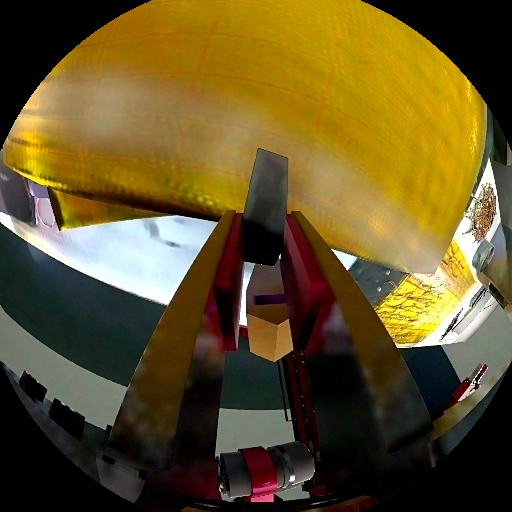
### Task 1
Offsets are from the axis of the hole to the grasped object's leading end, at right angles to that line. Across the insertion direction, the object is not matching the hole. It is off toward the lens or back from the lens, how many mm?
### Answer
Toward the lens, 8.2 mm.

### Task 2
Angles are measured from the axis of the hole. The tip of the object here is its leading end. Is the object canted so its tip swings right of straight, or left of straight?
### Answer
Left

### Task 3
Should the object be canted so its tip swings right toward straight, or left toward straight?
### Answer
Right

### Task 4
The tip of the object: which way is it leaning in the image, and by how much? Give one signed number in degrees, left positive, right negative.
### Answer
4.0°

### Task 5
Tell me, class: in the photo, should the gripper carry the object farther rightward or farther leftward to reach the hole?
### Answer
It should carry it farther rightward.

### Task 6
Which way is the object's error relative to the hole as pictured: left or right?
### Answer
Left

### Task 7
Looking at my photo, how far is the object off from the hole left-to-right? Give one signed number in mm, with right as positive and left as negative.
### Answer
-5.5 mm

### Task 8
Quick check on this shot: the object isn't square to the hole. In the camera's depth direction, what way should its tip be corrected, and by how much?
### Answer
Away from the camera, 4.5°
